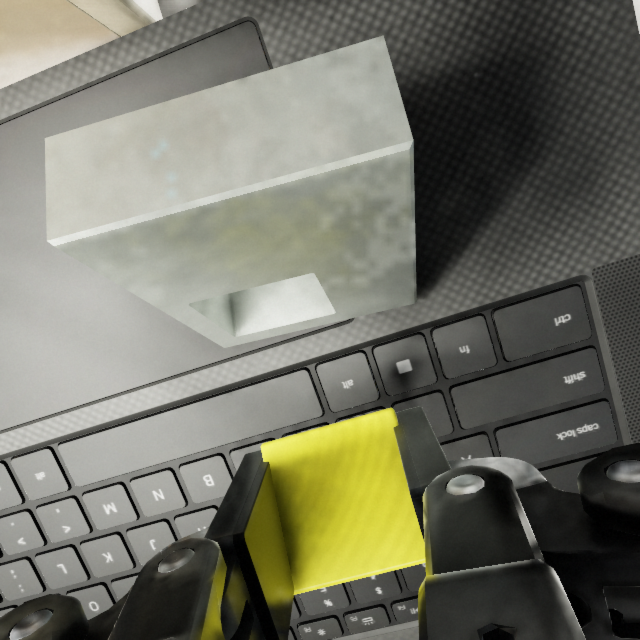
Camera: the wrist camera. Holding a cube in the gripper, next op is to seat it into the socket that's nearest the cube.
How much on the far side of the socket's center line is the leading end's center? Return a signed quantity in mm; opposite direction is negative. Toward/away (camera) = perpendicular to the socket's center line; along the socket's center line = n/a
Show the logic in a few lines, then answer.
Leading end at (337, 433), socket at (269, 309)
Gap along the axis ≈ 33.5 mm
Pushed straight in, it lands at (312, 301)
Its miss has a component of 0.3 px to the near side
Scale that way ≈ 1.34 px/mm
Offset = 0.3 / 1.34 = 0.2 mm
So: -0.2

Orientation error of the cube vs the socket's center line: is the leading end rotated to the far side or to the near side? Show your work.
If it were straight, the cube would be seen about 85° from end-on
It's seen about 82° from end-on
Its tail end leans 85 - 82 = 3° to the near side, so its leading end points to the far side
So: Far side

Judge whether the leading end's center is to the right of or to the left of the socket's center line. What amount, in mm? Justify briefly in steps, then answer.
Leading end at (337, 433), socket at (269, 309)
Gap along the axis ≈ 33.5 mm
Pushed straight in, it lands at (312, 301)
Its miss has a component of 43.8 px right
Scale that way ≈ 3.94 px/mm
Offset = 43.8 / 3.94 = 11.1 mm
So: Right, 11.1 mm
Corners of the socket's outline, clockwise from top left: (186, 304), (313, 272), (336, 313), (234, 337)
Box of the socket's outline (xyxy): [186, 272, 336, 337]
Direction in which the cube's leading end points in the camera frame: [-0.23, -0.90, 0.36]
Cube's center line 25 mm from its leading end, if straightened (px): (359, 547)
